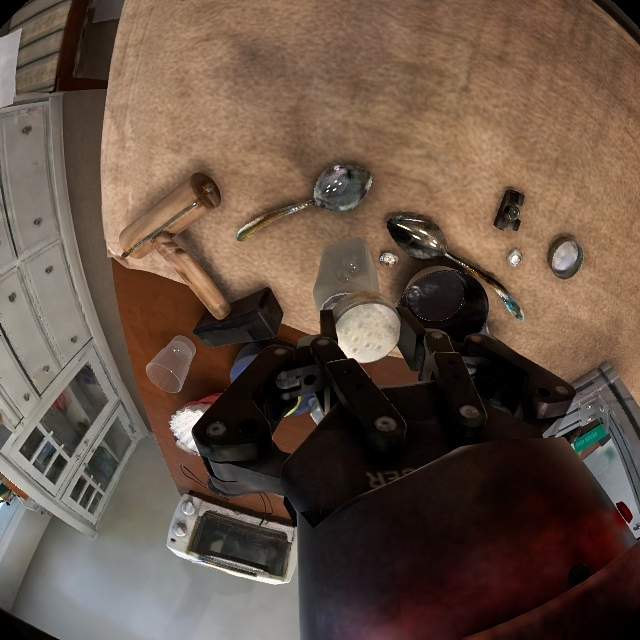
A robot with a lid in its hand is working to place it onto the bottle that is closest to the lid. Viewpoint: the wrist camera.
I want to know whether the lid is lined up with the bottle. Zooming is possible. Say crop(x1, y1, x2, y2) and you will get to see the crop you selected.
crop(260, 210, 420, 370)
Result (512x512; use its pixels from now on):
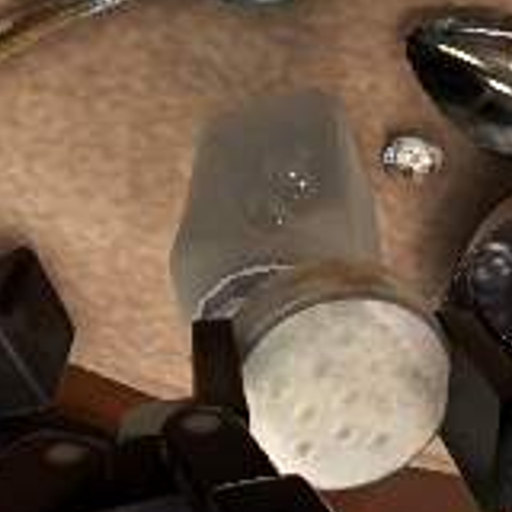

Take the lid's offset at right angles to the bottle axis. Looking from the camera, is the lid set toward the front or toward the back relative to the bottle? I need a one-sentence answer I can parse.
It is set toward the front.

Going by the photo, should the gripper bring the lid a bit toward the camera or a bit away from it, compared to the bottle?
A bit away from the camera, 13.6 mm.

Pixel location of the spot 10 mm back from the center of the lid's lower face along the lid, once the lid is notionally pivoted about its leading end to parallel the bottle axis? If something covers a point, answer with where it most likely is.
[328, 385]

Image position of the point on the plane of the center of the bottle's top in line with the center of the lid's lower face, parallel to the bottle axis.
[328, 311]

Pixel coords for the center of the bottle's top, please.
[275, 365]

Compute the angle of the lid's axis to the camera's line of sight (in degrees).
32

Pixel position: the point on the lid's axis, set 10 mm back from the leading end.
[338, 382]

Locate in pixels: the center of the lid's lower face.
[328, 353]

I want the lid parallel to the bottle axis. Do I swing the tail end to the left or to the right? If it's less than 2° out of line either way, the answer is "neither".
Left

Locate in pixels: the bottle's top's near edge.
[277, 291]
